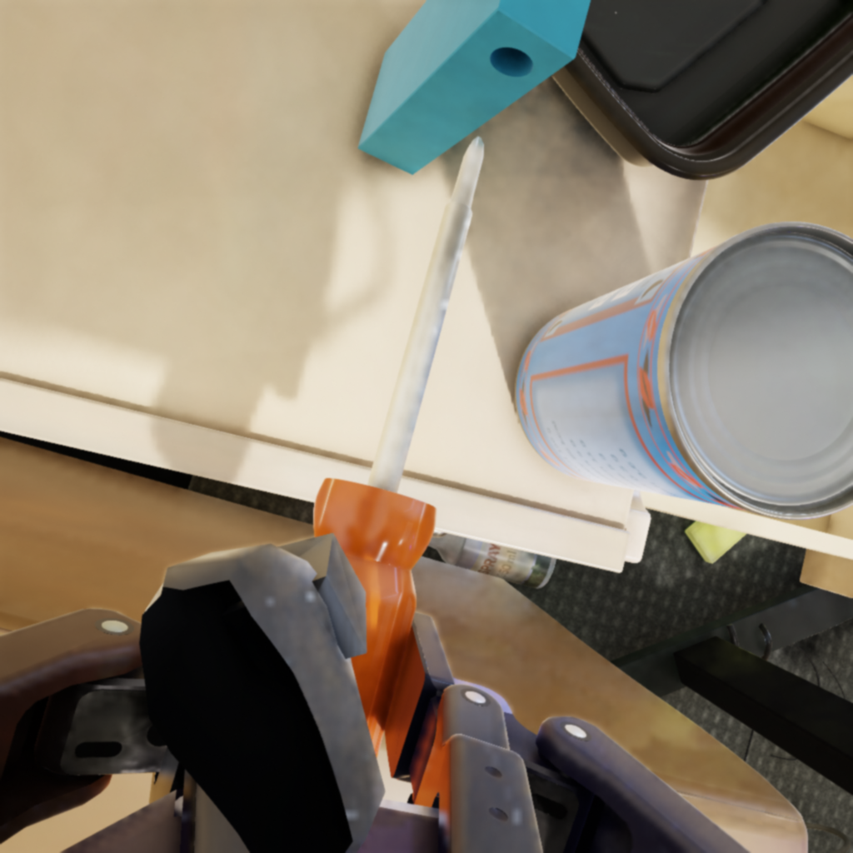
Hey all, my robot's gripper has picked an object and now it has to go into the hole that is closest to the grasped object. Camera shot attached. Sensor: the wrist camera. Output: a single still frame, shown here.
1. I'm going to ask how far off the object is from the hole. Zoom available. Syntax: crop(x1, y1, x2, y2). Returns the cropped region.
crop(330, 10, 610, 290)
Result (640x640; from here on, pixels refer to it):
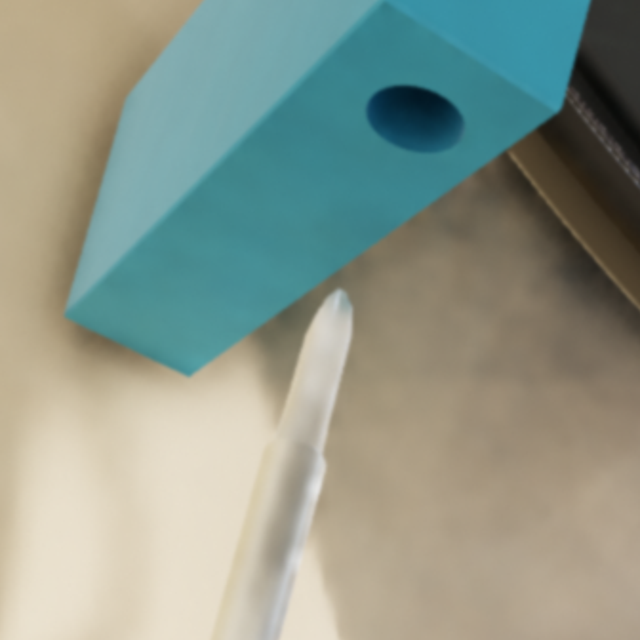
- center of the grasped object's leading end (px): (340, 291)
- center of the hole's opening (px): (415, 120)
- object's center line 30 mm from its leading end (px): (278, 517)
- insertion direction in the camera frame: [0.26, -0.96, 0.06]
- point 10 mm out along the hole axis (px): (393, 200)
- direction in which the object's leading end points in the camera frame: [0.25, -0.95, 0.20]
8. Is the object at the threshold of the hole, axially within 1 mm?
no
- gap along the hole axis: 20.7 mm
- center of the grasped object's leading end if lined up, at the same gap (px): (369, 286)
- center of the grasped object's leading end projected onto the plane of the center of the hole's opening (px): (385, 128)
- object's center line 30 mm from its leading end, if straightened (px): (274, 531)
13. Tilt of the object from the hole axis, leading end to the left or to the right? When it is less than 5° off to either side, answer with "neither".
neither
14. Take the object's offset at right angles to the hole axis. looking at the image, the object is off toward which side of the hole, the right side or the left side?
the left side
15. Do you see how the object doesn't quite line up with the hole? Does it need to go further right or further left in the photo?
It needs to go further right.
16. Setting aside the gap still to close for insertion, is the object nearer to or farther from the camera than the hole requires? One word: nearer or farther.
farther
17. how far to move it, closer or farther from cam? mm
closer, 3.1 mm
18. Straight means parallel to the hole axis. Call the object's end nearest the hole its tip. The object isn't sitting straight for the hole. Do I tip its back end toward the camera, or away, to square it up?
Away
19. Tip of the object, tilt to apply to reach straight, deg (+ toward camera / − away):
8°
